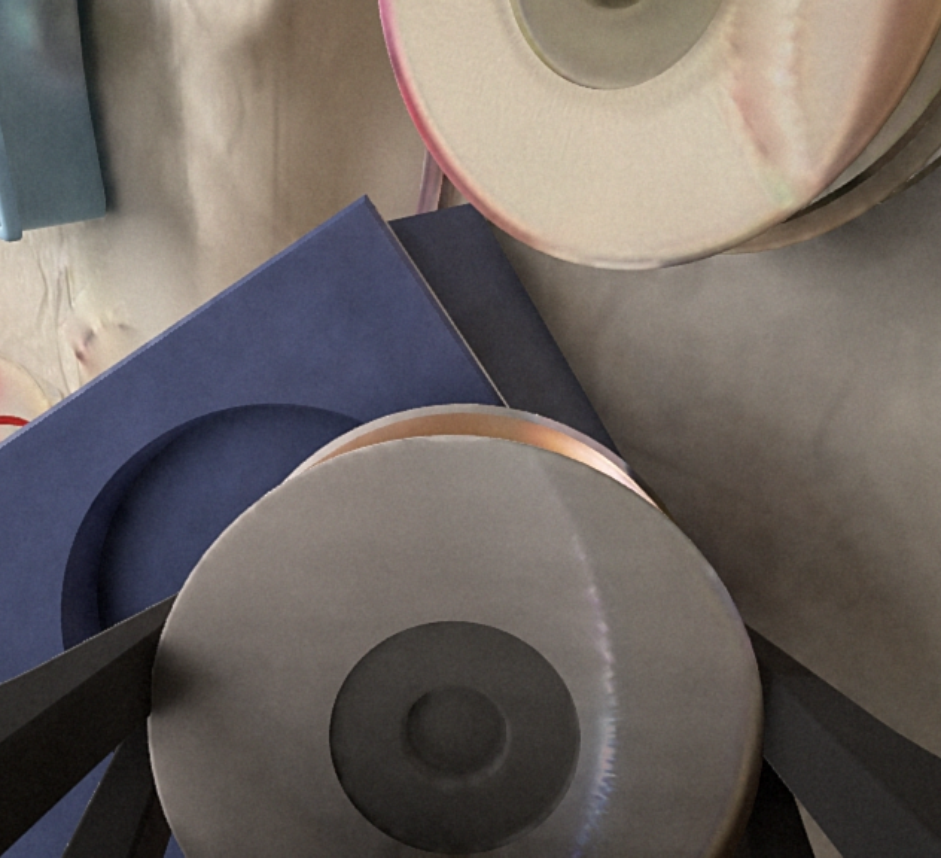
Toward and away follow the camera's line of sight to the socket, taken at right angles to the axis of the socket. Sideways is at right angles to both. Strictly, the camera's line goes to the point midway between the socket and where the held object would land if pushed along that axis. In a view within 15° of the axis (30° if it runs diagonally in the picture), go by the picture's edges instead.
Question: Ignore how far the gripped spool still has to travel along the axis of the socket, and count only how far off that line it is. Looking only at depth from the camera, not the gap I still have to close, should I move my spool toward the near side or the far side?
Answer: Toward the far side.
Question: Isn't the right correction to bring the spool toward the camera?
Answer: No
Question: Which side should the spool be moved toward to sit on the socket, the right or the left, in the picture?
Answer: left
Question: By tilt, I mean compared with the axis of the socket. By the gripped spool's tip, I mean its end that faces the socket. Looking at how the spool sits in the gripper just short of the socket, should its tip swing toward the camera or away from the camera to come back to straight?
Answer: Its tip should swing 5° away from the camera.
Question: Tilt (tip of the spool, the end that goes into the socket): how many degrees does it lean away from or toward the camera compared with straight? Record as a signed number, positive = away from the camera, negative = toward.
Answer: -5°
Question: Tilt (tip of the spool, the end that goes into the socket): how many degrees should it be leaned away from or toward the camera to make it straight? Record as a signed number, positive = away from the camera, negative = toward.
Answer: 5°
